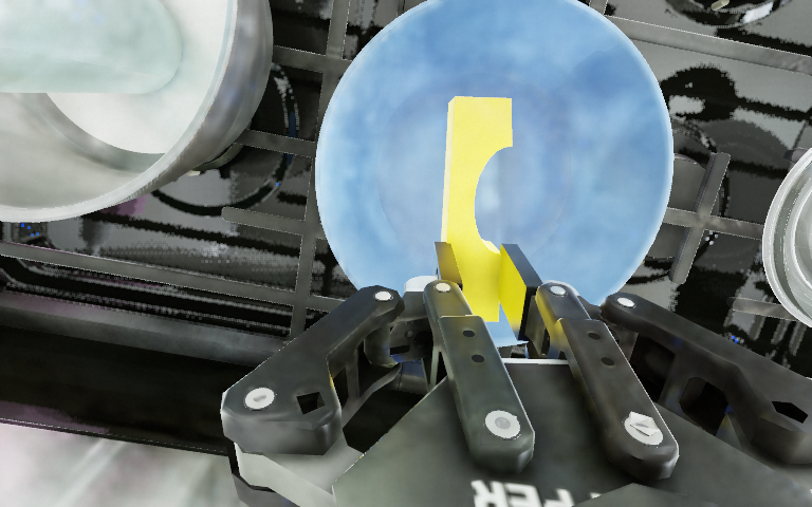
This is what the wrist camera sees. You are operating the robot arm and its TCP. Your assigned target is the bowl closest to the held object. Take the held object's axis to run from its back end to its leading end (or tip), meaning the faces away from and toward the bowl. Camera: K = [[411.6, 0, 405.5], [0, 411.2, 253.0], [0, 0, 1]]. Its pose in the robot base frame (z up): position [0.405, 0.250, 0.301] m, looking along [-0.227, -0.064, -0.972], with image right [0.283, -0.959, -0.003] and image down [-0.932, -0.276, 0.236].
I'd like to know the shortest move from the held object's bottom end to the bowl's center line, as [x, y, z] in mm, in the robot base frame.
[13.5, -9.1, 0.0]
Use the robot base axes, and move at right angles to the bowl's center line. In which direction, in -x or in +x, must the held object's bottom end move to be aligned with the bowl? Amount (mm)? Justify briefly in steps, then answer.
Move right ≈ 12.5 mm, along [0.28, -0.96, 0.00]
Move down in the image ≈ -10.4 mm, along [-0.96, -0.28, 0.00]
x: 12.5 × 0.28 + -10.4 × -0.96 = 13.5 mm
=> +x, 13.5 mm
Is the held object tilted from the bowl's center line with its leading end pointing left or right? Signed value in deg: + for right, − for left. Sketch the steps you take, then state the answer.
Leading end at (468, 208)
20 mm back along its center line: (476, 214)
If it were straight, that would be at (475, 214)
The difference has a component of 0.4 px right
At about 2.45 px/mm, that's 0.4 / 2.45 = 0.2 mm
Its back end leans asin(0.2 / 20) = 1° that way, so its leading end points left
=> -1
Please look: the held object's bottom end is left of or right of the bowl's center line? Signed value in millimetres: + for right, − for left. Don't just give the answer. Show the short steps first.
Leading end at (468, 208), bowl at (493, 183)
Gap along the axis ≈ 9.1 mm
Pushed straight in, it lands at (465, 205)
Its miss has a component of 26.4 px left
Scale that way ≈ 2.11 px/mm
Offset = 26.4 / 2.11 = 12.5 mm
=> -12.5
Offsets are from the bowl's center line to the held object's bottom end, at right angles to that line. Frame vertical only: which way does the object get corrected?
Toward the top
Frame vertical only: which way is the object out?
Toward the bottom
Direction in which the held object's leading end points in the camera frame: [0.00, -0.24, 0.97]
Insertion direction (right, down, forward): [0.00, -0.24, 0.97]
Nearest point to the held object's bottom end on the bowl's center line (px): (497, 185)
